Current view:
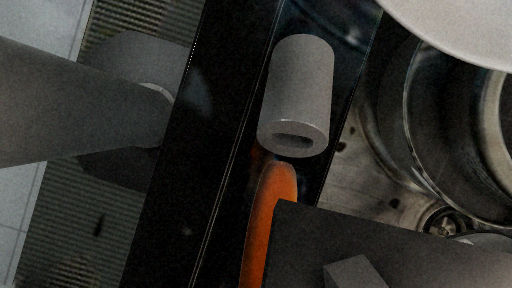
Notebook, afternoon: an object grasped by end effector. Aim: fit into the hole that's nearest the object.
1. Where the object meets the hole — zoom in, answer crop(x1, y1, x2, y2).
crop(230, 90, 350, 210)
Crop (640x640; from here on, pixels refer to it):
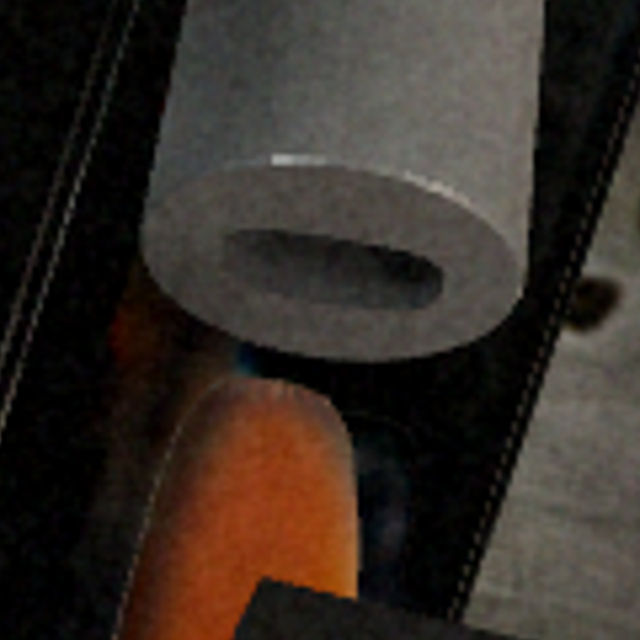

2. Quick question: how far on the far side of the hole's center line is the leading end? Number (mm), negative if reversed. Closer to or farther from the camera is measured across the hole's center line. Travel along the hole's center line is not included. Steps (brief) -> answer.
Leading end at [271, 391], hole at [327, 271]
Gap along the axis ≈ 10.9 mm
Pushed straight in, it lands at [290, 266]
Its miss has a component of 0.4 px away from the camera
Scale that way ≈ 6.48 px/mm
Offset = 0.4 / 6.48 = 0.1 mm
Answer: 0.1

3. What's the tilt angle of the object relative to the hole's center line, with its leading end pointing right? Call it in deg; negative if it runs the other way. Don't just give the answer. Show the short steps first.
Leading end at [271, 391]
10 mm back along its center line: [255, 518]
If it were straight, that would be at [252, 516]
The difference has a component of 2.7 px right
At about 13.96 px/mm, that's 2.7 / 13.96 = 0.2 mm
Its tail end leans asin(0.2 / 10) = 1° that way, so its leading end points left
Answer: -1

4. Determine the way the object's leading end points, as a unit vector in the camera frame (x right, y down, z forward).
[0.15, -0.89, 0.43]

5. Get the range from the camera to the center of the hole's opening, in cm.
12.8 cm

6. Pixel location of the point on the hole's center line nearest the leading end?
[310, 397]
